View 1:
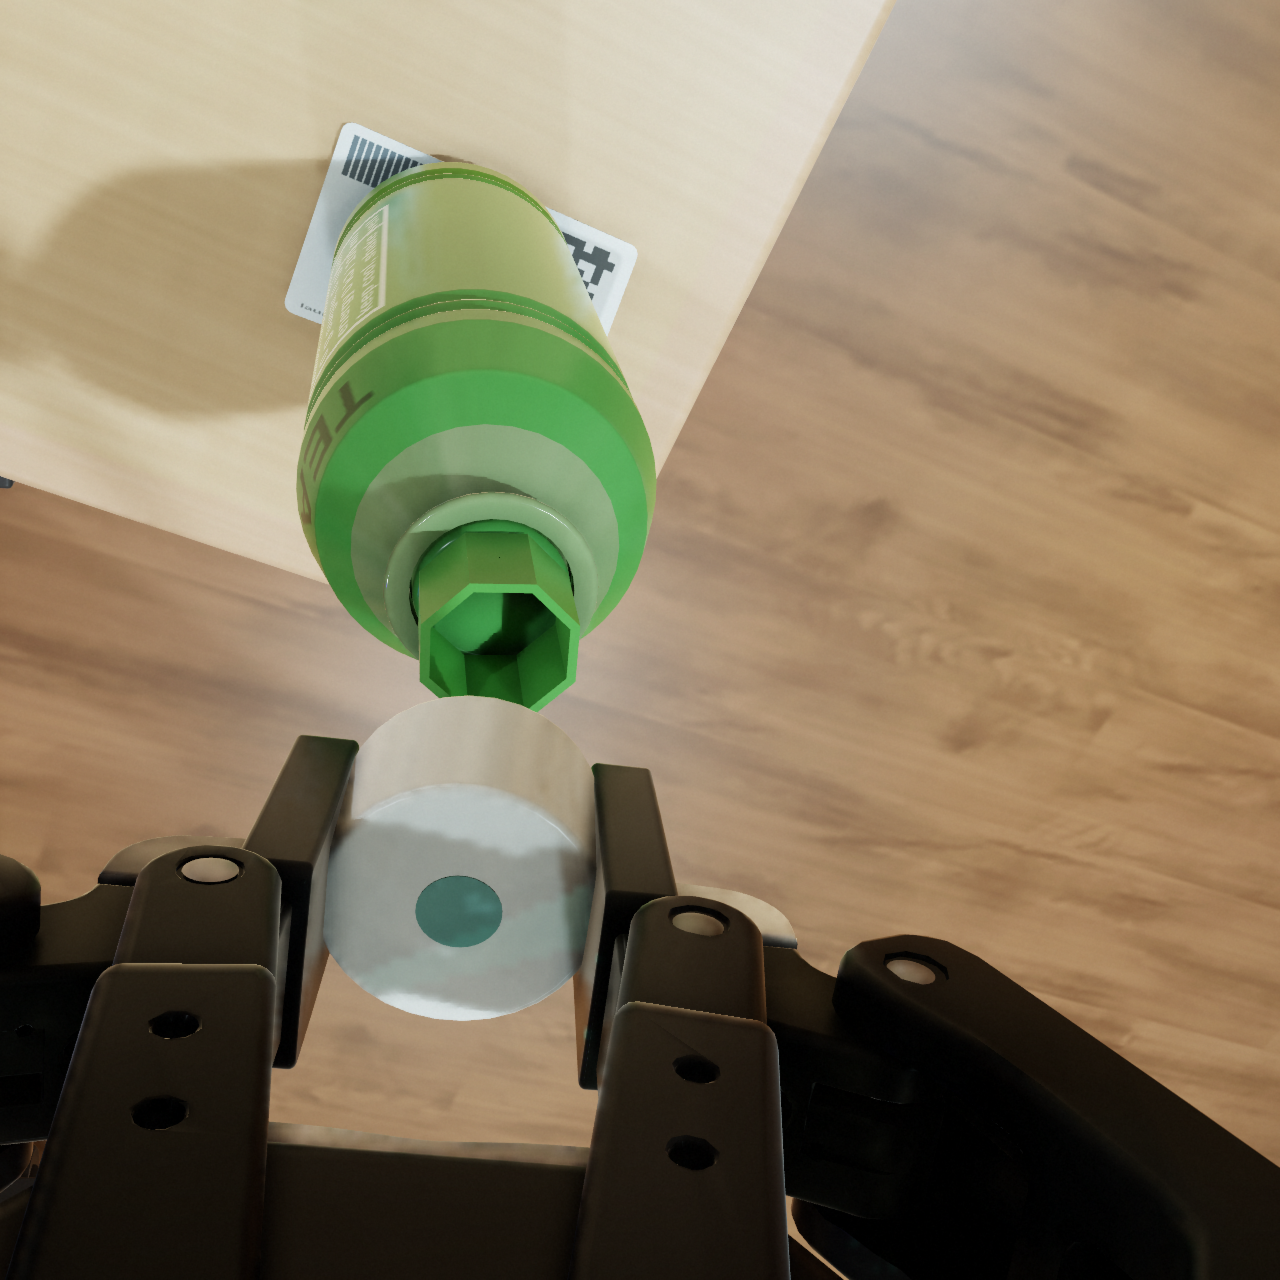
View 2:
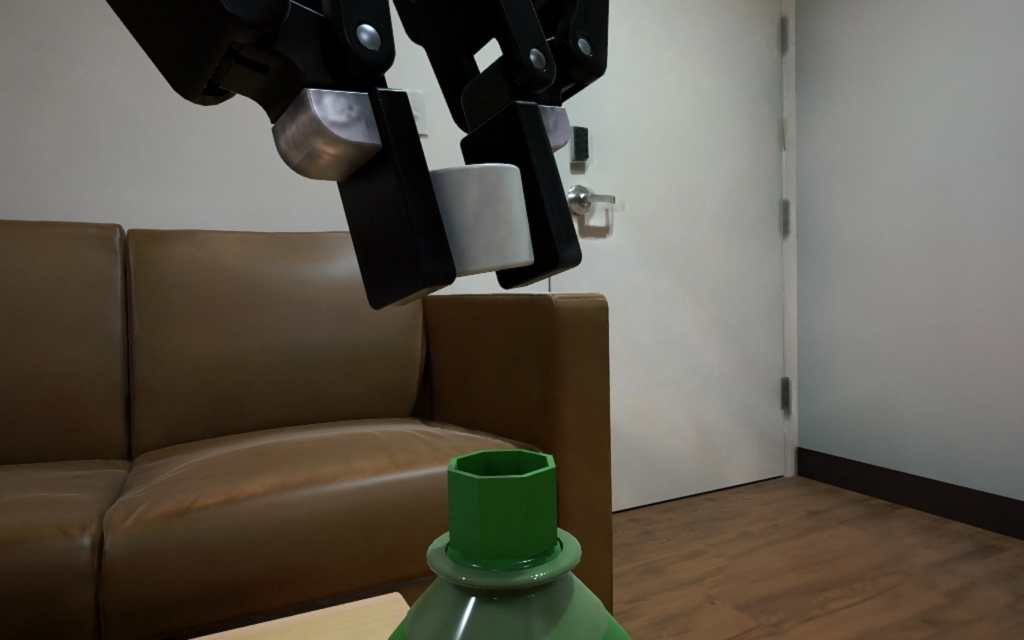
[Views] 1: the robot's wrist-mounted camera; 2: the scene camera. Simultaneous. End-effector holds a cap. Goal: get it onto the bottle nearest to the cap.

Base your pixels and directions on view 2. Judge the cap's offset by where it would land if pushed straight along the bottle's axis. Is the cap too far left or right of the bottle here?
left

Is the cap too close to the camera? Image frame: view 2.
Yes.

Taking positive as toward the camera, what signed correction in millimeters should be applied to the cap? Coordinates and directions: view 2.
-2 mm

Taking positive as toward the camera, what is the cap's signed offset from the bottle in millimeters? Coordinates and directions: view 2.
+2 mm

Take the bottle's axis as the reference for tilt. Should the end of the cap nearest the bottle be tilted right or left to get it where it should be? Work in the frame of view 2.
left

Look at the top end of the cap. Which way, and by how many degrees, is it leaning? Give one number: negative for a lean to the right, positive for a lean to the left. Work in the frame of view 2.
+8°

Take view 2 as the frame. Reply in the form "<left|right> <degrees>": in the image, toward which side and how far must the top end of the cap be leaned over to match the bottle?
right 8
